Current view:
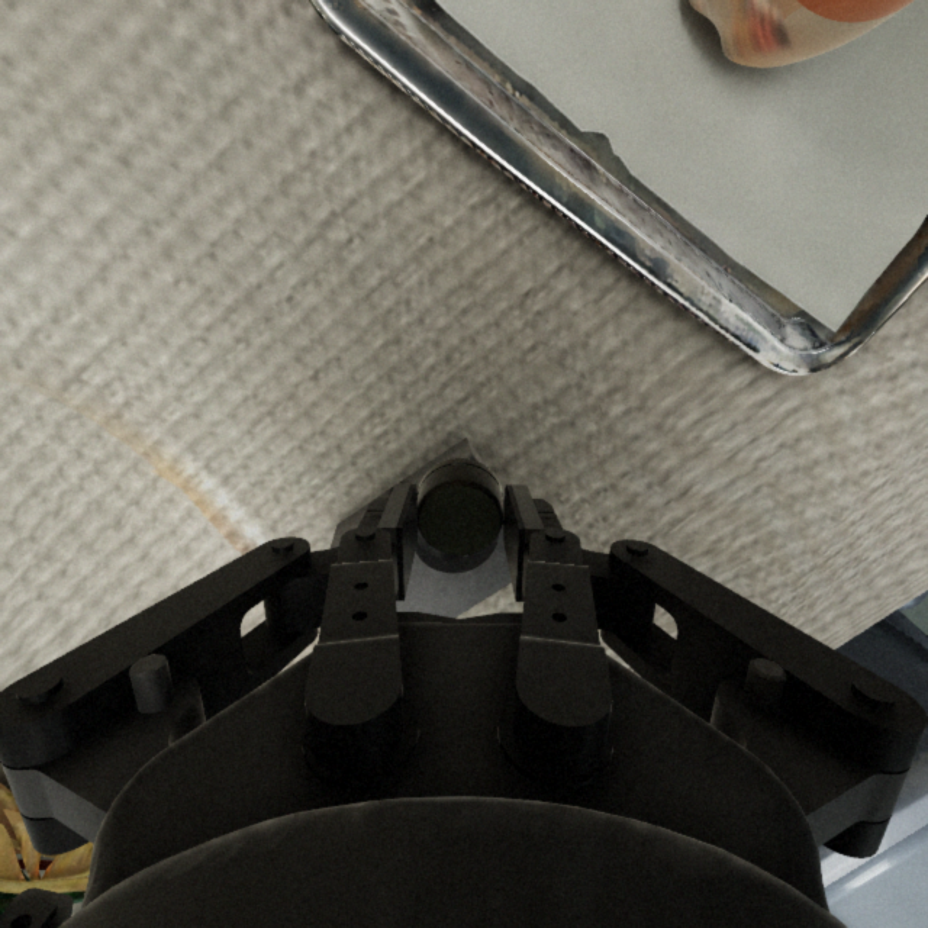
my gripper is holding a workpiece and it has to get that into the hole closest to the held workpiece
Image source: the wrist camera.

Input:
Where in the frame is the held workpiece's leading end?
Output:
[460, 495]
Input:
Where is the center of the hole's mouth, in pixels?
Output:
[455, 535]
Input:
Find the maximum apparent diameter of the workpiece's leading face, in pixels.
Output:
84 px
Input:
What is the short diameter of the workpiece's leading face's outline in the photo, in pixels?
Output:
73 px
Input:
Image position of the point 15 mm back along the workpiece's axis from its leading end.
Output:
[459, 516]
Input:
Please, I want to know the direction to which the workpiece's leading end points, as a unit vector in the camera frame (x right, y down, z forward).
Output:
[0.01, -0.43, 0.90]
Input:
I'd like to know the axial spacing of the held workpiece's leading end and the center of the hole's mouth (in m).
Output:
0.0093 m
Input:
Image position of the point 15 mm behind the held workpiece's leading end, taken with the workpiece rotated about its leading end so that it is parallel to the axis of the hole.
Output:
[464, 512]
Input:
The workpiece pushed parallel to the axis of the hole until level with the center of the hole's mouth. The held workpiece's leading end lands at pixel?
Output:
[457, 486]
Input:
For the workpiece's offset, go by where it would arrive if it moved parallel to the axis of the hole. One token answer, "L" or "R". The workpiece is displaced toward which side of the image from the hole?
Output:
R
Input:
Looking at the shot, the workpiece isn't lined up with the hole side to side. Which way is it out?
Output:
Right
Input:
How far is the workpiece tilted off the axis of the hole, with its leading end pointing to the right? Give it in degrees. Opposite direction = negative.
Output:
+8
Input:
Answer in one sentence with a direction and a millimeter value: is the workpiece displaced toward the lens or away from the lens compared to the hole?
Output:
It is displaced 21.6 mm toward the lens.
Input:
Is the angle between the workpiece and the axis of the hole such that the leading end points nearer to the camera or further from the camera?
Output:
nearer
